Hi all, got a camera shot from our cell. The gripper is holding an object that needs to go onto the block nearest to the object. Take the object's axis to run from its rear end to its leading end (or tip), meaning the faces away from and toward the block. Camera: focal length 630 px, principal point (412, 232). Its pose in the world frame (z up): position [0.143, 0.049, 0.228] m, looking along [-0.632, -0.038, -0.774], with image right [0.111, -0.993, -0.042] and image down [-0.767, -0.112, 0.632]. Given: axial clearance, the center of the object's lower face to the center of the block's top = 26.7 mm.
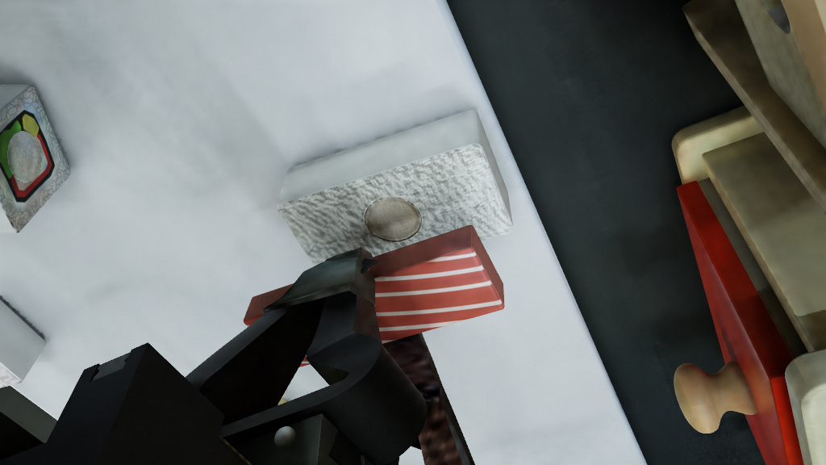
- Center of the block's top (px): (395, 219)
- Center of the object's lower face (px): (373, 290)
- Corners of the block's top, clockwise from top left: (274, 206), (479, 140), (514, 232), (326, 284)
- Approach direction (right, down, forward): [0.04, -0.63, 0.77]
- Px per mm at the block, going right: 3.0
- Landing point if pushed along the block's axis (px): (380, 235)

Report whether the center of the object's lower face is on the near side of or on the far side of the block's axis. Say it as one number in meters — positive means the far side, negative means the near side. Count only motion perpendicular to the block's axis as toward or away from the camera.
0.007

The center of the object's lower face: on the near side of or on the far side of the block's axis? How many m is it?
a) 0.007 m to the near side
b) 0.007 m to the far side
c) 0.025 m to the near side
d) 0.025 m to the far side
b

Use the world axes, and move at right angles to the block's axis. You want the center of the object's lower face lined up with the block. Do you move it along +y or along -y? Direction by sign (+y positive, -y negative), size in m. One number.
-0.004

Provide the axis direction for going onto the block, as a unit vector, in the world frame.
[0.00, 0.00, -1.00]

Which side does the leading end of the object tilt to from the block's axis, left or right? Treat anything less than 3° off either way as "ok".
ok

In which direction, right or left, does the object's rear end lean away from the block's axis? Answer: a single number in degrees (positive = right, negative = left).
-1

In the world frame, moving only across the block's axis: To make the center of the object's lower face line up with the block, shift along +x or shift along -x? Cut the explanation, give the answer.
+x

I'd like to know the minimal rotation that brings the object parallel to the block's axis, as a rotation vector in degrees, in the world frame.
[1, -1, 0]

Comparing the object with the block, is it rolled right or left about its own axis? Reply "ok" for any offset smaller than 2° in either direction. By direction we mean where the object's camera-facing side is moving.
Left

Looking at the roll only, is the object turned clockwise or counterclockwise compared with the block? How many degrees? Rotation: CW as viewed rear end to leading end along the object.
4° counterclockwise

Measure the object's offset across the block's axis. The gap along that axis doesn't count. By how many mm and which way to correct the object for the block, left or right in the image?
4 mm right
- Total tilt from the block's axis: 2°
